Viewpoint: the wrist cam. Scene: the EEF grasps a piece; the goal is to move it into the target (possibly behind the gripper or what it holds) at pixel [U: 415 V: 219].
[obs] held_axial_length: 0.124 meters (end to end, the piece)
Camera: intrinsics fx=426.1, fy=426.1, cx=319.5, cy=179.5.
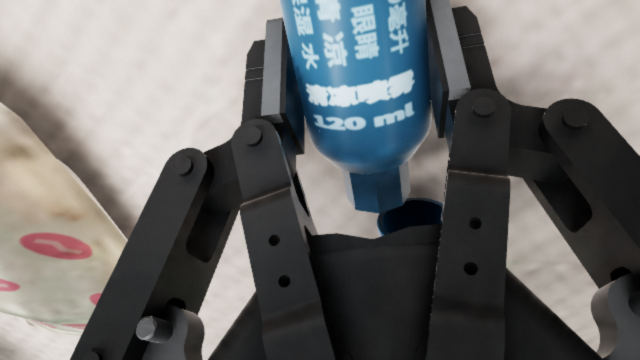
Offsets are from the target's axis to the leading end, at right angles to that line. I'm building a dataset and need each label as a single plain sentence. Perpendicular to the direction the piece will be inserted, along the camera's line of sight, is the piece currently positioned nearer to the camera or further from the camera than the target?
It is positioned further from the camera.
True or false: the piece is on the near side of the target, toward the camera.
False
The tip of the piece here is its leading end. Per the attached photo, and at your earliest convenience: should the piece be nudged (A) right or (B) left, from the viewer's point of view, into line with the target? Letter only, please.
A
